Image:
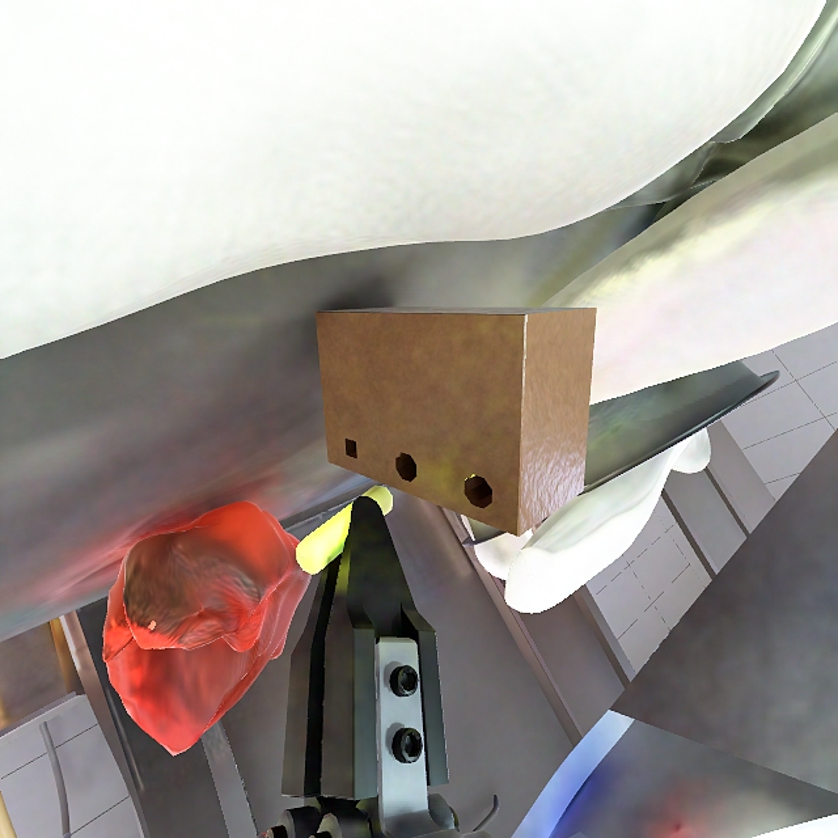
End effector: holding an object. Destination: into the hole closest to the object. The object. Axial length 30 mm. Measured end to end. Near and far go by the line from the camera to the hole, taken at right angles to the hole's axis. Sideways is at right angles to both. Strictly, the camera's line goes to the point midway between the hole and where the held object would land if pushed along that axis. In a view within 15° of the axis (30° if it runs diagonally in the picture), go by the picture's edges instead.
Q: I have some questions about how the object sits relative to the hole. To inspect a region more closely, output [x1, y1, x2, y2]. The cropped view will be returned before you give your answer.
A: [260, 400, 460, 600]
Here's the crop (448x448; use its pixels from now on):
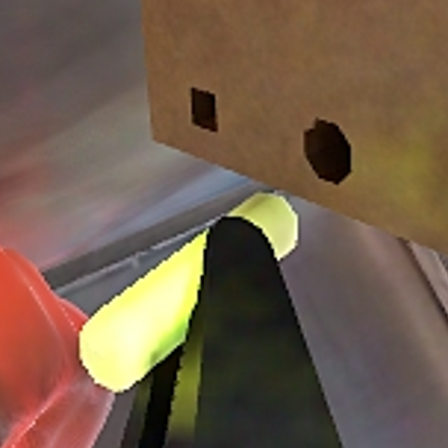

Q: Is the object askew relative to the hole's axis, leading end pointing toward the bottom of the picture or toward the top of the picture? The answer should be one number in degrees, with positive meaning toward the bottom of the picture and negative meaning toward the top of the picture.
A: -11

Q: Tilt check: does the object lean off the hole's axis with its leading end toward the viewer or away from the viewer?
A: away

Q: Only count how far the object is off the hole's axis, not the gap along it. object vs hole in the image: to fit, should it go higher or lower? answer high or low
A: high

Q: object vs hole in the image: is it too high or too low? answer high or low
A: low
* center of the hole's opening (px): (327, 151)
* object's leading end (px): (277, 216)
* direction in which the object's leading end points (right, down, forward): [0.56, -0.36, 0.75]
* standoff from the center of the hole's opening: 11.4 mm
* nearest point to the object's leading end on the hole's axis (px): (262, 177)
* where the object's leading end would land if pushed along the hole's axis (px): (341, 188)
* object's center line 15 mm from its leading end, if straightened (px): (179, 259)
